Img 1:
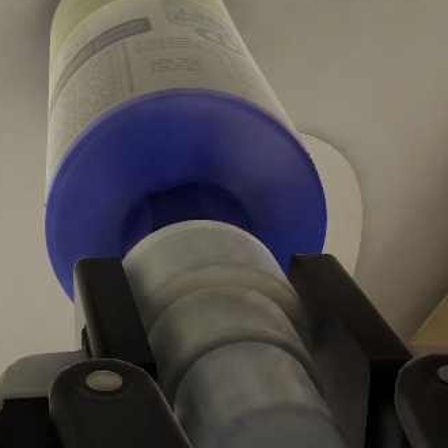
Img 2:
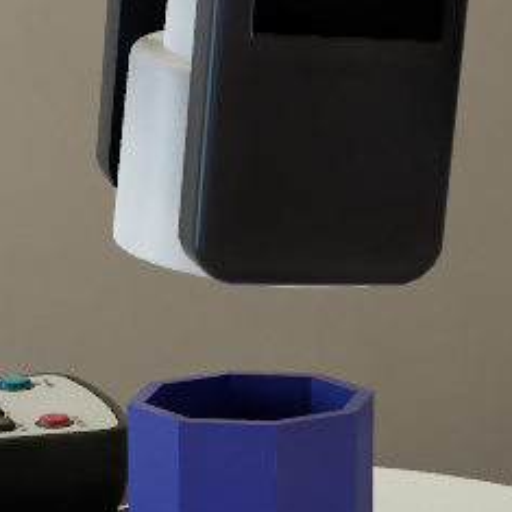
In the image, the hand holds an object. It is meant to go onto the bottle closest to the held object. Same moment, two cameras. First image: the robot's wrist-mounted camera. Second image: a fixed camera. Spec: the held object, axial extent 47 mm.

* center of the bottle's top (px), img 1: (195, 277)
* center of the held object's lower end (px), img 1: (195, 303)
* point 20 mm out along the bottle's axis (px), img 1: (210, 341)
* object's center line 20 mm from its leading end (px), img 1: (222, 362)
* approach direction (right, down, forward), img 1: [0.05, -0.37, 0.93]
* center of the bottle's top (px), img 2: (250, 395)
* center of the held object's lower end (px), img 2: (266, 252)
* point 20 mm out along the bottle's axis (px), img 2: (246, 174)
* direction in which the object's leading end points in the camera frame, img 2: [-0.08, 0.95, 0.31]
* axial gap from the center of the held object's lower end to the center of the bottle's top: 12.6 mm
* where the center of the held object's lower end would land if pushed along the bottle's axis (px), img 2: (268, 390)
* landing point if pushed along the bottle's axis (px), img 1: (187, 265)

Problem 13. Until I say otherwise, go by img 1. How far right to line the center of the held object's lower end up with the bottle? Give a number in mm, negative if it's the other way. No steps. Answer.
0.9

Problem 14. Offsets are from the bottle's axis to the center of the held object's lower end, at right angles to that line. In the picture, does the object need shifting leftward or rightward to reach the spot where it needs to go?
It needs shifting rightward.

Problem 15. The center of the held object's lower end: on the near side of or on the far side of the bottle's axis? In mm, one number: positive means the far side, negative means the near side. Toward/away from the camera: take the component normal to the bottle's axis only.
-2.4

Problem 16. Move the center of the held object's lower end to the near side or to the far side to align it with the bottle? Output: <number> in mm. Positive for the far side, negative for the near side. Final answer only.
2.4

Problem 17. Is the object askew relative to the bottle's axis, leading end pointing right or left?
left

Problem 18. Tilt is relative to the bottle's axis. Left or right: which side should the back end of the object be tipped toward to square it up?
Left

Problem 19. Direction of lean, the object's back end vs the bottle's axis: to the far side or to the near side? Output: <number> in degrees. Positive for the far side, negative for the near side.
-5

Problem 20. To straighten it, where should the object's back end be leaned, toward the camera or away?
It should be leaned away from the camera.

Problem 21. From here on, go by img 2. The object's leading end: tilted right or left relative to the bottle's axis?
left

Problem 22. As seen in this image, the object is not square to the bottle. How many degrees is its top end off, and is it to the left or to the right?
7 degrees, to the right
